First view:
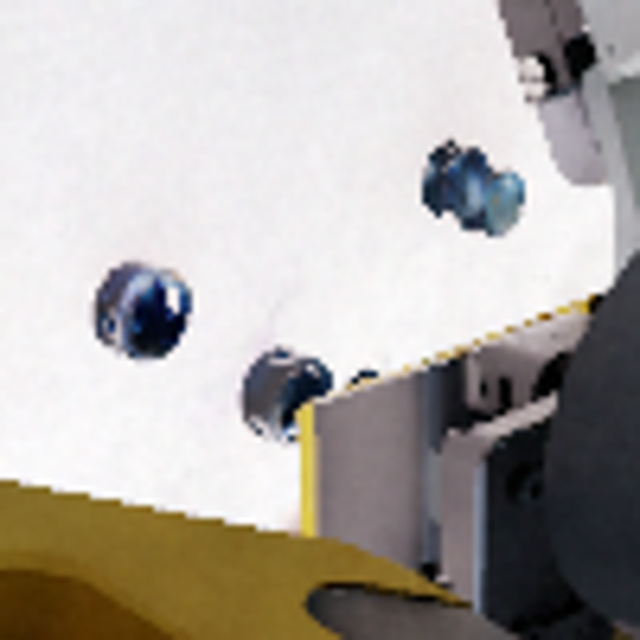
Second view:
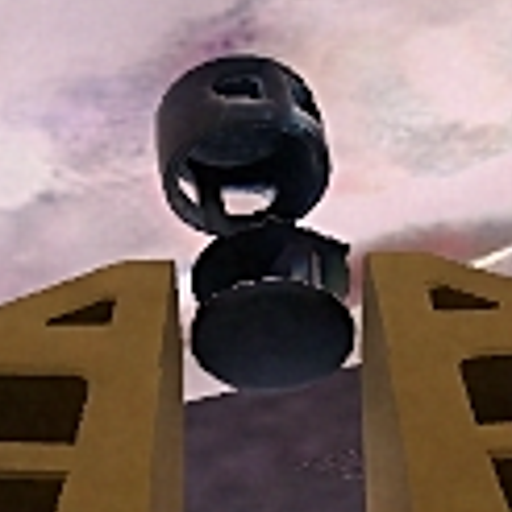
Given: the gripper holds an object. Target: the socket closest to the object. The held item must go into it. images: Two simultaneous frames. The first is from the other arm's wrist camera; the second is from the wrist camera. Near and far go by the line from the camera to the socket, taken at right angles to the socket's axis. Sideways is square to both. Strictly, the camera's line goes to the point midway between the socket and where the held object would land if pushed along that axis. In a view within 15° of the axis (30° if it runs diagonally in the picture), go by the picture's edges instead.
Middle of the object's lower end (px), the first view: (360, 405)
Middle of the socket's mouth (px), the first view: (304, 403)
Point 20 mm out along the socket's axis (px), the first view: (378, 429)
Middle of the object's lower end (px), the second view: (270, 276)
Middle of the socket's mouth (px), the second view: (249, 182)
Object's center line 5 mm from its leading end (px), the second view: (272, 321)
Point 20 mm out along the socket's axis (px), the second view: (283, 343)
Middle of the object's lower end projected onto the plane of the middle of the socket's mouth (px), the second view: (244, 157)
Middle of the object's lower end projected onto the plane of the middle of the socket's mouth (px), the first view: (303, 386)

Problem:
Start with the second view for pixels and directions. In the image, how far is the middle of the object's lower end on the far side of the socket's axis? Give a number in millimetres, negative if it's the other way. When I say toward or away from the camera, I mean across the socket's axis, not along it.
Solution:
-3

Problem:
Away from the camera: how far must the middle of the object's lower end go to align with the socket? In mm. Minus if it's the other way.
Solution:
+3
